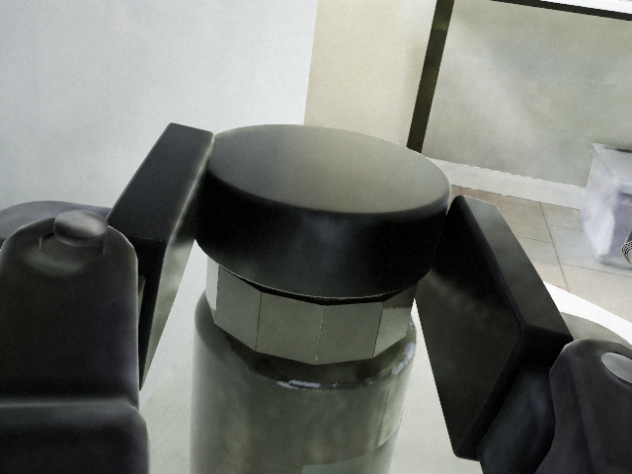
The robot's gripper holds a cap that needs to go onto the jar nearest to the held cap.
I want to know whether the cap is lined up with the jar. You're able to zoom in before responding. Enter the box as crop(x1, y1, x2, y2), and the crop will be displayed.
crop(120, 50, 500, 430)
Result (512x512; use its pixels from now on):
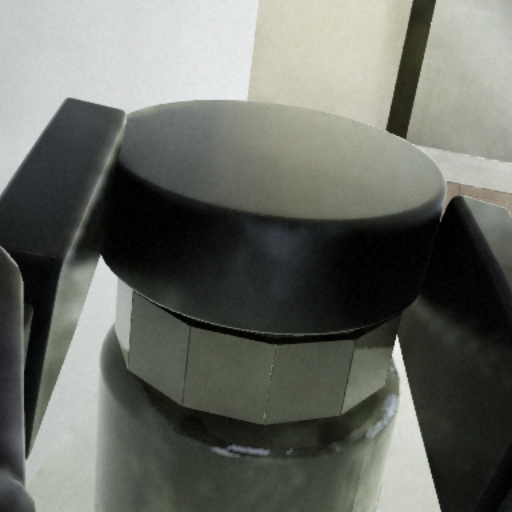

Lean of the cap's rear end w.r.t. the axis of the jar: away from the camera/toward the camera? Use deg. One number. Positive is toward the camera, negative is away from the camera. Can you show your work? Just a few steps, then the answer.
Lower end at [261, 249]
10 mm back along its center line: [270, 180]
If it were straight, that would be at [271, 180]
The difference has a component of 0.5 px toward the camera
At about 2.69 px/mm, that's 0.5 / 2.69 = 0.2 mm
Its rear end leans asin(0.2 / 10) = 1° that way, so its lower end points away from the camera
Final answer: 1

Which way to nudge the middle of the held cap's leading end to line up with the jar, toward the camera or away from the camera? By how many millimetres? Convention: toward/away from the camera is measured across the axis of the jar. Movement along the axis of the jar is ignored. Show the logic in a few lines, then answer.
Lower end at [261, 249], jar at [264, 266]
Gap along the axis ≈ 1.5 mm
Pushed straight on, it lands at [260, 259]
Its miss has a component of 6.9 px away from the camera
Scale that way ≈ 3.27 px/mm
Offset = 6.9 / 3.27 = 2.1 mm
Final answer: toward, 2.1 mm

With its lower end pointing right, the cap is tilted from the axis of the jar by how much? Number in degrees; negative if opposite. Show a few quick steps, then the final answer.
Lower end at [261, 249]
10 mm back along its center line: [270, 180]
If it were straight, that would be at [271, 180]
The difference has a component of 0.8 px left
At about 7.68 px/mm, that's 0.8 / 7.68 = 0.1 mm
Its rear end leans asin(0.1 / 10) = 1° that way, so its lower end points right
Final answer: 1

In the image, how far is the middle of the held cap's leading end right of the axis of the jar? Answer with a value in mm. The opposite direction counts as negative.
-0.7

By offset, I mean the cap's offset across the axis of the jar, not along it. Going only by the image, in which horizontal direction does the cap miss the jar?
Leftward
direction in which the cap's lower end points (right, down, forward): [-0.12, 0.89, 0.44]
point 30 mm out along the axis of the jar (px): [296, 41]
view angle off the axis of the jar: 64 deg
